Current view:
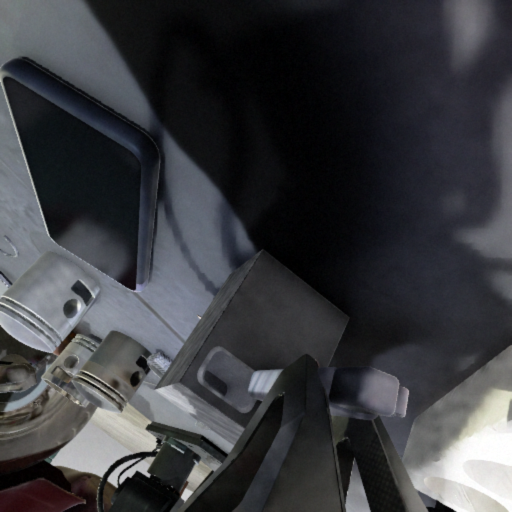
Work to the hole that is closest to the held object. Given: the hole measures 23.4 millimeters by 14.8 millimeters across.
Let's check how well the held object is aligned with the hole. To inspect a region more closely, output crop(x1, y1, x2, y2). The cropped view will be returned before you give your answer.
crop(120, 222, 410, 512)
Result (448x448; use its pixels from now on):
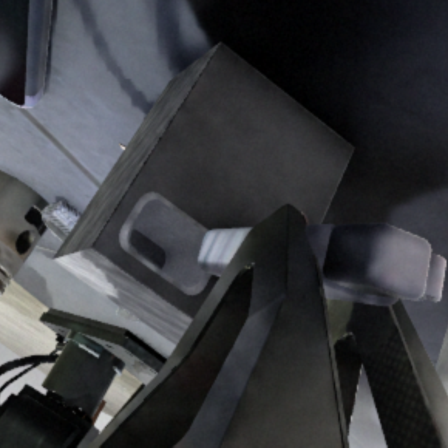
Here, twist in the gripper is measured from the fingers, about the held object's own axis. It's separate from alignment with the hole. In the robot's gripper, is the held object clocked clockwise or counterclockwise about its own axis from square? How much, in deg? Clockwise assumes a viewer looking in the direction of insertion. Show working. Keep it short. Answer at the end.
Across its leading end, its midline runs from [225, 278] to [235, 239]
Square in the fingers, that would run from [221, 276] to [239, 241]
So it's rolled about 14° counterclockwise
So: counterclockwise, 14°
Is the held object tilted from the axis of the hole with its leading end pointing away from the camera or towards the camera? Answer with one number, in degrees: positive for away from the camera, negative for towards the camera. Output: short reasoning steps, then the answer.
Leading end at [230, 258]
50 mm back along its center line: [331, 263]
If it were straight, that would be at [343, 240]
The difference has a component of 15.7 px towards the camera
At about 4.06 px/mm, that's 15.7 / 4.06 = 3.9 mm
Its rear end leans asin(3.9 / 50) = 4° that way, so its leading end points away from the camera
So: 4
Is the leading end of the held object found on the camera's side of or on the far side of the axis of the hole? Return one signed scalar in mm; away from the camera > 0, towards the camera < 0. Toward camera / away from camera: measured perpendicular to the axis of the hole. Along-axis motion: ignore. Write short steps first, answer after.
Leading end at [230, 258], hole at [172, 243]
Gap along the axis ≈ 3.6 mm
Pushed straight in, it lands at [224, 259]
Its miss has a component of 48.7 px away from the camera
Scale that way ≈ 3.43 px/mm
Offset = 48.7 / 3.43 = 14.2 mm
So: 14.2
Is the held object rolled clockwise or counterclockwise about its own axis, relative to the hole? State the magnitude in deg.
counterclockwise, 15°
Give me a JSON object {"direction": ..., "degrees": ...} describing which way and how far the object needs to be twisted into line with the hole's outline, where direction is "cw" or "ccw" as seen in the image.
{"direction": "cw", "degrees": 15}
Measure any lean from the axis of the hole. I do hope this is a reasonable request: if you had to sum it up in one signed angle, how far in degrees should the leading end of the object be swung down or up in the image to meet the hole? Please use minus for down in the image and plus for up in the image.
-4°
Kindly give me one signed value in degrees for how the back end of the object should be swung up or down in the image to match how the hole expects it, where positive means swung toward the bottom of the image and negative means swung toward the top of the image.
-4°
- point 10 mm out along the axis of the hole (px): [187, 239]
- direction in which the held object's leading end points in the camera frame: [-0.37, 0.25, 0.89]
